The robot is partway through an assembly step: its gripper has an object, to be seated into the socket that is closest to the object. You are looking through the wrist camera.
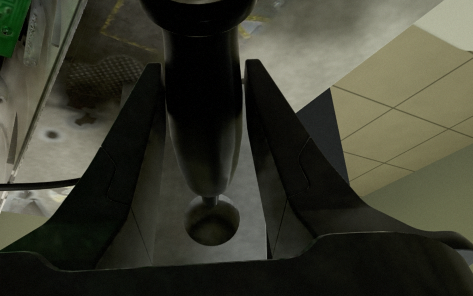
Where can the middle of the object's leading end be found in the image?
(210, 199)
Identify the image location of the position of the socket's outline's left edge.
(183, 219)
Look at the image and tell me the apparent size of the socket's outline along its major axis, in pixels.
56 px
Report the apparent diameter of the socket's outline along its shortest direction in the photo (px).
53 px
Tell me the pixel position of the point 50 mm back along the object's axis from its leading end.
(207, 146)
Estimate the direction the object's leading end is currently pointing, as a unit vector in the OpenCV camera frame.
[-0.03, 0.47, 0.88]
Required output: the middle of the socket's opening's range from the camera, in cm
23.0 cm
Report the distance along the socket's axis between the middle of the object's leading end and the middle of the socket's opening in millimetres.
18.6 mm
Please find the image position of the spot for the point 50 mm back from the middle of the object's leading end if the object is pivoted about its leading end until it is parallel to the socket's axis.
(208, 146)
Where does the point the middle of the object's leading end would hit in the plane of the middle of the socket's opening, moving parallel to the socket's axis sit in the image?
(210, 214)
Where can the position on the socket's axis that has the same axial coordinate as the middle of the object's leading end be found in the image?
(211, 204)
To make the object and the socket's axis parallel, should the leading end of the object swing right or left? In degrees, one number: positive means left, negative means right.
0
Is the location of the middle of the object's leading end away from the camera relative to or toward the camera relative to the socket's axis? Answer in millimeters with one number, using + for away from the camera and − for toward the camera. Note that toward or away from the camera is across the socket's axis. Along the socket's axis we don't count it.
+2.1
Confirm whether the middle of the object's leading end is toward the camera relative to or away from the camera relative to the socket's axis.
away
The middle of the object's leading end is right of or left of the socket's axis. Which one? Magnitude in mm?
left, 0.3 mm
